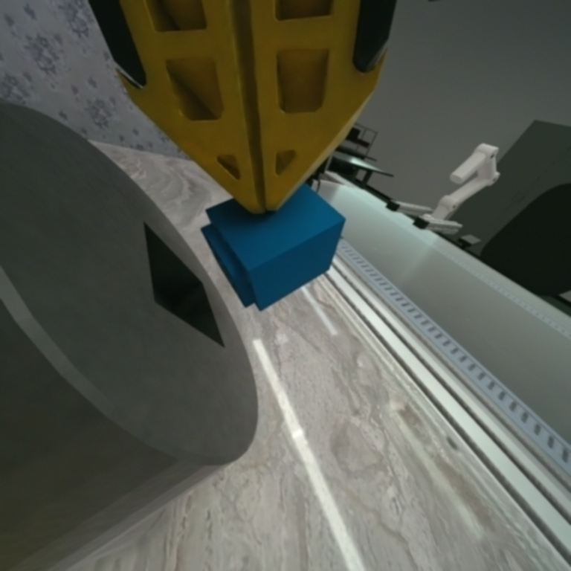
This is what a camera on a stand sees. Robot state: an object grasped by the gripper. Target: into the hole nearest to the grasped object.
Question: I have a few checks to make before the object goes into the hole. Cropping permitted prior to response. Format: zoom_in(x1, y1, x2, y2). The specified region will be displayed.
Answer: zoom_in(30, 140, 330, 440)
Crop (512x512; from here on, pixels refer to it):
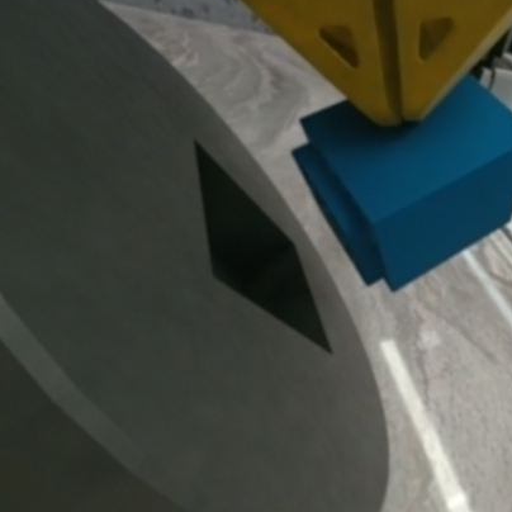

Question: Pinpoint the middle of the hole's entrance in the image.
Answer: [268, 253]

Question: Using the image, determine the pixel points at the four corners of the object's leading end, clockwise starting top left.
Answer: [285, 144], [343, 234], [369, 291], [323, 216]

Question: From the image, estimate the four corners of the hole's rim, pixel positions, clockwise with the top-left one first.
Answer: [193, 137], [294, 243], [333, 355], [212, 276]

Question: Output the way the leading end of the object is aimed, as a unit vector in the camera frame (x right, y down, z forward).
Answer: [-0.83, 0.49, -0.27]

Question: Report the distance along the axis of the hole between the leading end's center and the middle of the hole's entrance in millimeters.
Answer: 13 mm

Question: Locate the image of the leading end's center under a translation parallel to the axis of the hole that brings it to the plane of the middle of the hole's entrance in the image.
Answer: [275, 253]

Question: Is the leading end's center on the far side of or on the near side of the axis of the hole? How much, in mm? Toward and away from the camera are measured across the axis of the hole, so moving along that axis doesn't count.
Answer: Far side, 5 mm

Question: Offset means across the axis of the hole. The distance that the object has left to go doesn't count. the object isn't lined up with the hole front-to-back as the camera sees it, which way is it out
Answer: back, away from the camera

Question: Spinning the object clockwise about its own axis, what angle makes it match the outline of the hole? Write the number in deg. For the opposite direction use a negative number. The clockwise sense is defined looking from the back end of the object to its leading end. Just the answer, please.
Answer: 9

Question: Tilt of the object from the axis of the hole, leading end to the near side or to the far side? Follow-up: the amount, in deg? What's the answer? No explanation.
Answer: Near side, 9°
